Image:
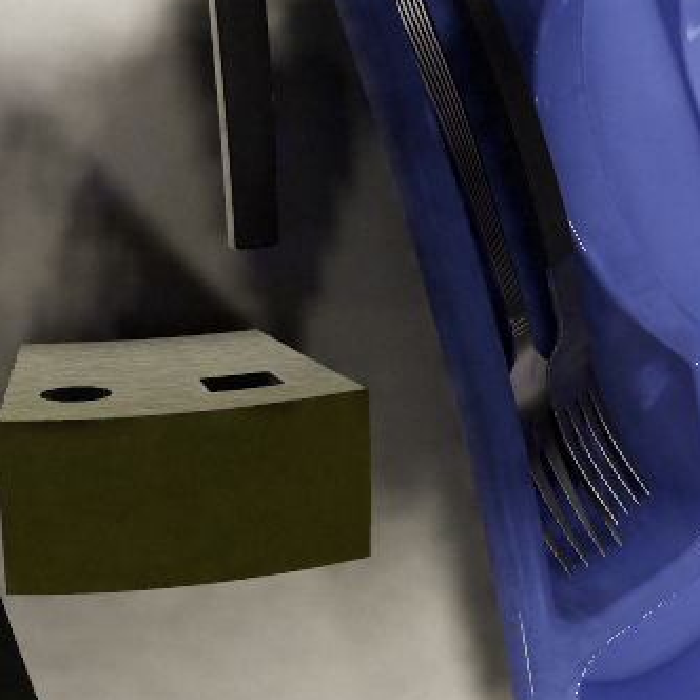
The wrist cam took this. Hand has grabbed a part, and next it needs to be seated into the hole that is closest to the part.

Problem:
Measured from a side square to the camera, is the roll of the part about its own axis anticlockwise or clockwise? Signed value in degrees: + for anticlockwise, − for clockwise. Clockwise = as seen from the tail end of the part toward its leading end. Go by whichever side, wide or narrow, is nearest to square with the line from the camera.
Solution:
+11
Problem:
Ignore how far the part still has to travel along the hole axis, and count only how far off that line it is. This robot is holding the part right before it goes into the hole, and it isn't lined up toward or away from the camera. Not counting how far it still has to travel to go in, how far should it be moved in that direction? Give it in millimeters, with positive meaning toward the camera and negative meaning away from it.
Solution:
+3.0 mm
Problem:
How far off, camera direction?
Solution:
3.0 mm too far from the camera.
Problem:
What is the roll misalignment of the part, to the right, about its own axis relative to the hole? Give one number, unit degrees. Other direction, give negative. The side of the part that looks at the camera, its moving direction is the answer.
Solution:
-2
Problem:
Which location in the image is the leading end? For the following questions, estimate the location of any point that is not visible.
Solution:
(253, 247)
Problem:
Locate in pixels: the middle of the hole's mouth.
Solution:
(240, 381)
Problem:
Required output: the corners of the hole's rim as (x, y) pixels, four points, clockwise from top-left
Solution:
(198, 378), (268, 370), (286, 383), (210, 392)
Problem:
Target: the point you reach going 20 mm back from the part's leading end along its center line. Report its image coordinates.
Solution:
(247, 145)
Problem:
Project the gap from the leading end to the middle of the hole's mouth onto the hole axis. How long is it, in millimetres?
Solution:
25.9 mm
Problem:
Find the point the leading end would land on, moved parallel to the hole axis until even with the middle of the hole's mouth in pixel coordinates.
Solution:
(259, 376)
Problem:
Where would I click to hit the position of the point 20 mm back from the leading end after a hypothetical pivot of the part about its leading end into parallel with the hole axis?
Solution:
(246, 145)
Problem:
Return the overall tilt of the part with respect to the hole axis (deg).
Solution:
1°
